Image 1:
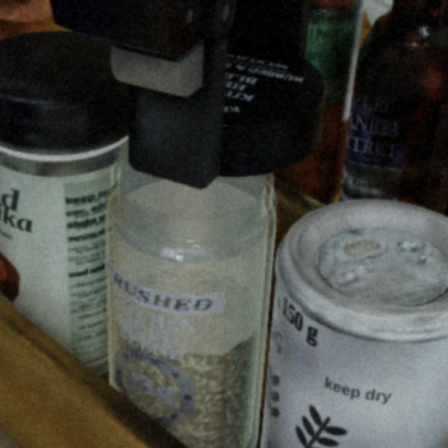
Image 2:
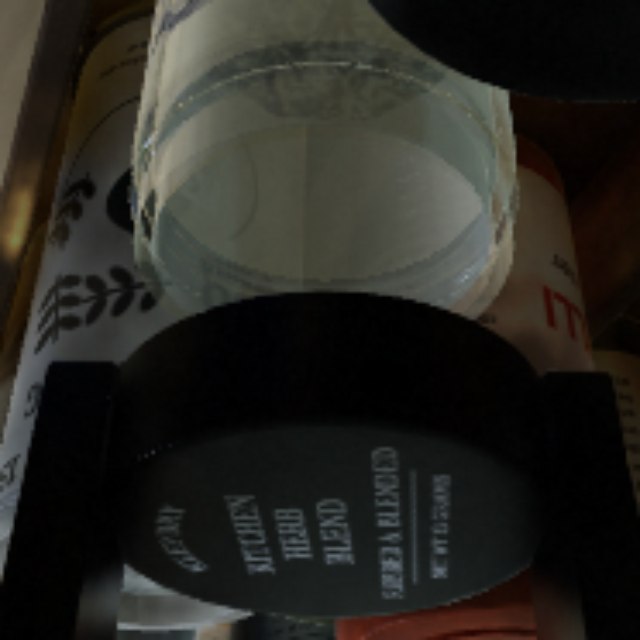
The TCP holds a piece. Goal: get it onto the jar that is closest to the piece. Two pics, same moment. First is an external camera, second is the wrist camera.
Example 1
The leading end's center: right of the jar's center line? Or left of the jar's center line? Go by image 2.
right

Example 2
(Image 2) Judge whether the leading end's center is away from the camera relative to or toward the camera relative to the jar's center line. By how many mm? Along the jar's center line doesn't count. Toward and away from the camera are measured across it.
8.8 mm away

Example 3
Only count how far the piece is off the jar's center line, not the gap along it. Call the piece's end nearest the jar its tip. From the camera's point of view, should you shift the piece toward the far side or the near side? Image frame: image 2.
The near side

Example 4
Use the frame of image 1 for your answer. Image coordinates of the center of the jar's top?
(192, 174)

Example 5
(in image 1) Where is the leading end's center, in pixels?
(225, 128)

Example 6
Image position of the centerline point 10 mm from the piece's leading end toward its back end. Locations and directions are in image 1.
(227, 92)

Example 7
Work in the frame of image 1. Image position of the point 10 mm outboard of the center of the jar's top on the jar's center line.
(193, 142)

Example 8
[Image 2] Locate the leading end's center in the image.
(327, 420)

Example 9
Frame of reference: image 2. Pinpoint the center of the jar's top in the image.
(323, 261)

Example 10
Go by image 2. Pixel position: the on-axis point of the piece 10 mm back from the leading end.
(327, 500)

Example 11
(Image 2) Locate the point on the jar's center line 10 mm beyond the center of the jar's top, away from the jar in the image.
(322, 330)

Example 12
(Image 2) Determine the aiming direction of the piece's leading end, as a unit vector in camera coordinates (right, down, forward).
[0.00, -0.79, 0.61]

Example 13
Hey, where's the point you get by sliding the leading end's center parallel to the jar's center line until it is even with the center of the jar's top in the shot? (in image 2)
(328, 306)

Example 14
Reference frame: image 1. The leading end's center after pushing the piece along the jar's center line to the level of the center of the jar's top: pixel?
(223, 182)

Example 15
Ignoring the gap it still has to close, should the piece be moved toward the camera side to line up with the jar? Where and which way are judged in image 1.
No

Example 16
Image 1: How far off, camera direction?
3.0 mm too close to the camera.
